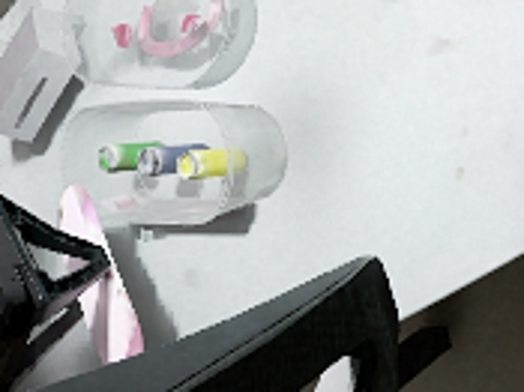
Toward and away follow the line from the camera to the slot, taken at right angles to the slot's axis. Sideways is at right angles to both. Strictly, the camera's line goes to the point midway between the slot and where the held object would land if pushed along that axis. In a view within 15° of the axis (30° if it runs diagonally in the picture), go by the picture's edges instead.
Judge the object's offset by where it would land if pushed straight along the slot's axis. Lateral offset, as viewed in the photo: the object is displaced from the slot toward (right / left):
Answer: Right
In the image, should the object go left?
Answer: Yes
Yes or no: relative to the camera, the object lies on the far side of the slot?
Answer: No
